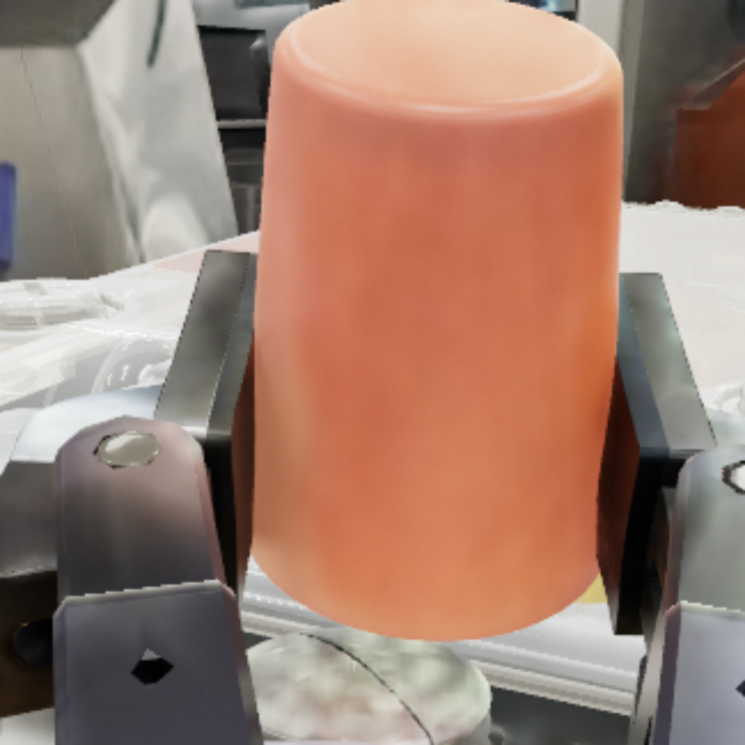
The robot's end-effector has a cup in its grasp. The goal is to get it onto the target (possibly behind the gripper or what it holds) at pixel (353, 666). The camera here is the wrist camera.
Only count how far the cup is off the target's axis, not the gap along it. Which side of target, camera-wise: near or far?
Far.
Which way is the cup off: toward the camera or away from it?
Away from the camera, 5 mm.
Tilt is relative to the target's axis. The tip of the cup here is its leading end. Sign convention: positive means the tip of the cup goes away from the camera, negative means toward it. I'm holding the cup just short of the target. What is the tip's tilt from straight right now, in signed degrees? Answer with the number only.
17.0
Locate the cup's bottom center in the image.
(425, 519)
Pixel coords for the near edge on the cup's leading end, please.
(424, 648)
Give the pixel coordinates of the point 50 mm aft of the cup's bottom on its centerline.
(447, 68)
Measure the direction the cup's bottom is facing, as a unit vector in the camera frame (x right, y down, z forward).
[-0.04, 0.78, 0.62]
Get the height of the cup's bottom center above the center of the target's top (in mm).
16 mm
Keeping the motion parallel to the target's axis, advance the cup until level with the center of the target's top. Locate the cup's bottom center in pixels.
(419, 647)
